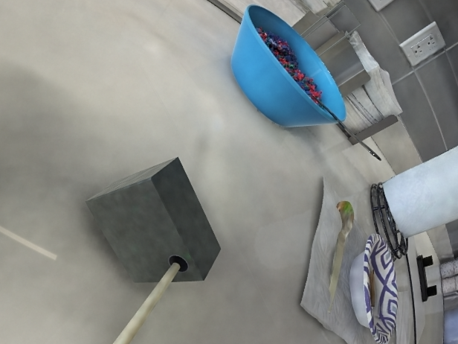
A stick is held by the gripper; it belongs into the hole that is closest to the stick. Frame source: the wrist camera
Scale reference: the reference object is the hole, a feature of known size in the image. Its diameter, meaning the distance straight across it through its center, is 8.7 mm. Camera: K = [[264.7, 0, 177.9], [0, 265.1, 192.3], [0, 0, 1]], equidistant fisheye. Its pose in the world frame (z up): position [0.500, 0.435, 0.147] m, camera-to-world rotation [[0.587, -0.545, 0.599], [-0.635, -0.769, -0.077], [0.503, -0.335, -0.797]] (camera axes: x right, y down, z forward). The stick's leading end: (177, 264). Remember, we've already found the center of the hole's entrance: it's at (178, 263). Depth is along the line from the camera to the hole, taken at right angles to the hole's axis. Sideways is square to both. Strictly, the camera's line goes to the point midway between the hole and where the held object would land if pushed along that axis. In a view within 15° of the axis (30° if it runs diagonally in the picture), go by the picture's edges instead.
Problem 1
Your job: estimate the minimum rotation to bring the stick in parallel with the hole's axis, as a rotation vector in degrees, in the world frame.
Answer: [-1, 10, -4]
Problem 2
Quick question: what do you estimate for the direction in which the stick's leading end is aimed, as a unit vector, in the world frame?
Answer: [0.99, 0.08, -0.08]
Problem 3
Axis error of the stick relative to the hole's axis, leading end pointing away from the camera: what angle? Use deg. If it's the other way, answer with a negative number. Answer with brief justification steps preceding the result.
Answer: If it were straight, the stick would be seen about 50° from end-on
It's seen about 62° from end-on
Its rear end leans 62 - 50 = 12° farther from the camera, so its leading end points closer to the camera
Answer: -12
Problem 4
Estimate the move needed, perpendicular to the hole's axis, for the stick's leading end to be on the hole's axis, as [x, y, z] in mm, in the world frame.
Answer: [0.0, -0.2, 0.0]
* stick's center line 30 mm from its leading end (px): (136, 322)
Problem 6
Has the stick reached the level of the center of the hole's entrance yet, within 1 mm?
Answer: yes
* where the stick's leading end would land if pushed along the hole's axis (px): (177, 263)
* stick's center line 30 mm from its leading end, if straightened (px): (139, 317)
